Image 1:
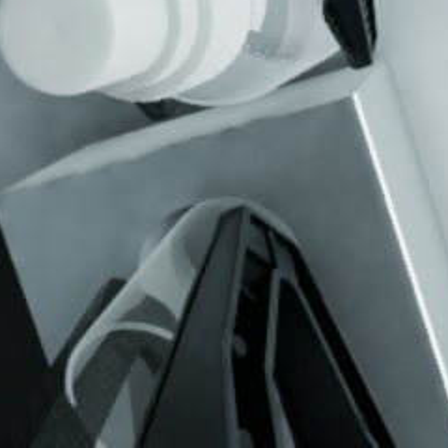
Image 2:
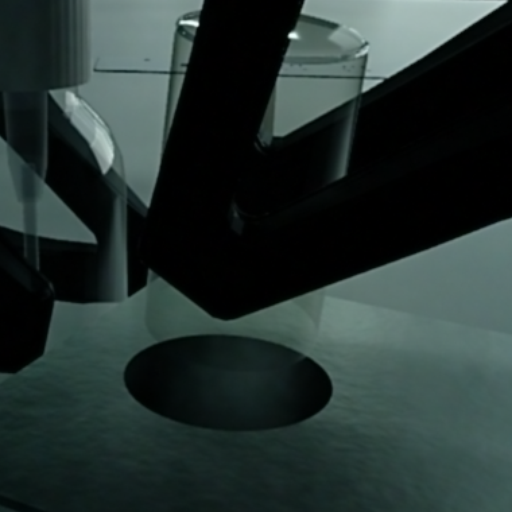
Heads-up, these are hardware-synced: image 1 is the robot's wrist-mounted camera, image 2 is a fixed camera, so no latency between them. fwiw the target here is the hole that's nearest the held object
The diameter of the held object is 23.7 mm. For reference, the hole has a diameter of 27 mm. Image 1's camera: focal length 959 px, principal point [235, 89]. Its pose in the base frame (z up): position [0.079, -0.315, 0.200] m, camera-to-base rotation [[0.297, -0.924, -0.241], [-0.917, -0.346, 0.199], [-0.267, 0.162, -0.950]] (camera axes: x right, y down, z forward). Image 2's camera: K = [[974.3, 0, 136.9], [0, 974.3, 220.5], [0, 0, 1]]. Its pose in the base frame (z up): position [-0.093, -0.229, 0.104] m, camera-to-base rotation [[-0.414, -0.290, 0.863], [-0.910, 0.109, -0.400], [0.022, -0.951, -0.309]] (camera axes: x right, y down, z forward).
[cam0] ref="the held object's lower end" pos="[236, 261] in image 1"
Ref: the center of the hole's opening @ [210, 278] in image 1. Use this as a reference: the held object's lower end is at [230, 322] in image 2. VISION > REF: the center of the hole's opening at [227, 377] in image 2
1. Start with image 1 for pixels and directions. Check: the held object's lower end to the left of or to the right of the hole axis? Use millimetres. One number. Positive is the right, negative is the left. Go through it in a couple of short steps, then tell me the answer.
Leading end at [236, 261], hole at [210, 278]
Gap along the axis ≈ 4.5 mm
Pushed straight in, it lands at [242, 253]
Its miss has a component of 32.6 px to the right
Scale that way ≈ 5.51 px/mm
Offset = 32.6 / 5.51 = 5.9 mm
Answer: 5.9
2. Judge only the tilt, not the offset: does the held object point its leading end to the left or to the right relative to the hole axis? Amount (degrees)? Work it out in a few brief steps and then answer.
Leading end at [236, 261]
30 mm back along its center line: [172, 358]
If it were straight, that would be at [178, 333]
The difference has a component of 7.8 px to the left
At about 6.79 px/mm, that's 7.8 / 6.79 = 1.1 mm
Its back end leans asin(1.1 / 30) = 2° that way, so its leading end points to the right
Answer: right, 2°
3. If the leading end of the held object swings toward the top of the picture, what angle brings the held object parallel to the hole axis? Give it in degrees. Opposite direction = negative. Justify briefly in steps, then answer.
Leading end at [236, 261]
30 mm back along its center line: [172, 358]
If it were straight, that would be at [178, 333]
The difference has a component of 26.9 px toward the bottom of the picture
At about 6.69 px/mm, that's 26.9 / 6.69 = 4.0 mm
Its back end leans asin(4.0 / 30) = 8° that way, so its leading end points toward the top of the picture
Answer: -8
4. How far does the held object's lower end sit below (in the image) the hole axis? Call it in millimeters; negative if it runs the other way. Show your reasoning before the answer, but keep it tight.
Leading end at [236, 261], hole at [210, 278]
Gap along the axis ≈ 4.5 mm
Pushed straight in, it lands at [242, 253]
Its miss has a component of 28.5 px toward the top of the picture
Scale that way ≈ 5.45 px/mm
Offset = 28.5 / 5.45 = 5.2 mm
Answer: -5.2
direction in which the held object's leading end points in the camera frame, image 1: [0.30, -0.29, 0.91]
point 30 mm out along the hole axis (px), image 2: [239, 154]
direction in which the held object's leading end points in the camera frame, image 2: [-0.08, 0.90, 0.42]
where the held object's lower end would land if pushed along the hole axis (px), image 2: [228, 351]
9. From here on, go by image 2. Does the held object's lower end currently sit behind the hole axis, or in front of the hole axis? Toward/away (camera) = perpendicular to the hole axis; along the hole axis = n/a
behind
